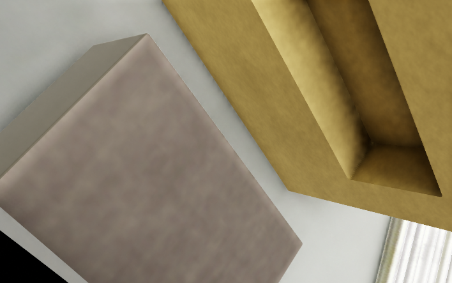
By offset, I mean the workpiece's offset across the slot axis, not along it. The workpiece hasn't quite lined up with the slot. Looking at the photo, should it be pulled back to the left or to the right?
It should be pulled back to the right.

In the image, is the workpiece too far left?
Yes

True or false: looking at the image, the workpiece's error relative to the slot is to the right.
False

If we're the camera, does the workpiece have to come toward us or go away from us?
toward us
